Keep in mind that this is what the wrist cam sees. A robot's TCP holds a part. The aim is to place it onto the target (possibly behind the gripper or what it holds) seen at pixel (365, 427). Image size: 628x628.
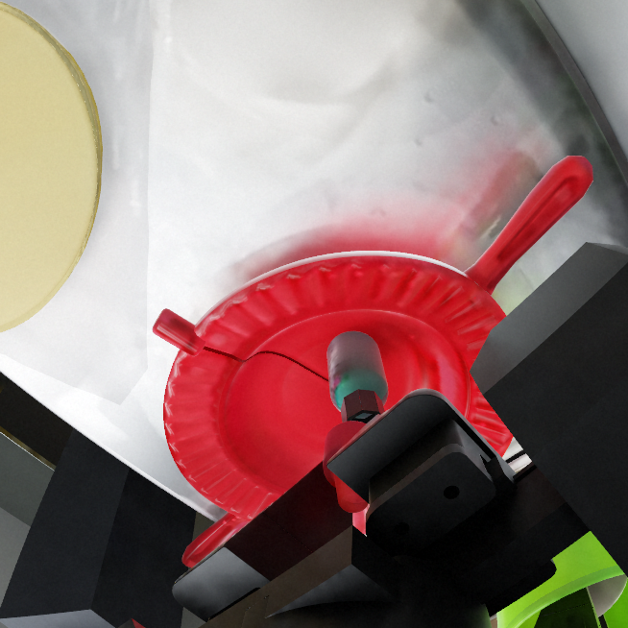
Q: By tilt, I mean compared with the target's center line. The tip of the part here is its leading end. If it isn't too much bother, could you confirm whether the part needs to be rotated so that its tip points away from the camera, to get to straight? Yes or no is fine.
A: No

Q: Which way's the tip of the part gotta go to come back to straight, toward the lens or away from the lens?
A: Toward

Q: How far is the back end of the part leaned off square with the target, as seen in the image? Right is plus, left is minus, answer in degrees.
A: -3.3°

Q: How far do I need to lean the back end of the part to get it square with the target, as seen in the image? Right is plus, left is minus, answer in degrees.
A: 3.3°

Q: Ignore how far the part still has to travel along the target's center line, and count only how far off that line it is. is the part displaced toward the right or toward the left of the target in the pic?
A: toward the left

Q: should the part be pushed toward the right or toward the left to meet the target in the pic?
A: toward the right

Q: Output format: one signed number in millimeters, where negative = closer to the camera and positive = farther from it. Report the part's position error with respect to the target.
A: -1.4
